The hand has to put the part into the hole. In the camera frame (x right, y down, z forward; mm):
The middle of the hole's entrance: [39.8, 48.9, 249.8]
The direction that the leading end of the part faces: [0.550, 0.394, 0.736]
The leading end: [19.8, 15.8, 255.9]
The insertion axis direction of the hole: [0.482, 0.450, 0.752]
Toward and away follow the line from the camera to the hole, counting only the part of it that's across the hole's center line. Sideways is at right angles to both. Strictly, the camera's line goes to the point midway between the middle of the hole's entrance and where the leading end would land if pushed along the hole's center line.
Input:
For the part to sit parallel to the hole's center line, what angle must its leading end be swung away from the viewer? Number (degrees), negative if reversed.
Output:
1

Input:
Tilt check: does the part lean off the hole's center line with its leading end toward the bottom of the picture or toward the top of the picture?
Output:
up

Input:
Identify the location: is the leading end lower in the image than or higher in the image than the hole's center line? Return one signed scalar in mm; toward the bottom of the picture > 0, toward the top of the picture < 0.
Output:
-11.2

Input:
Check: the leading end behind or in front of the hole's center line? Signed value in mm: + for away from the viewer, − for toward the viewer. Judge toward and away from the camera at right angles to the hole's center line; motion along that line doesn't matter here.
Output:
31.8
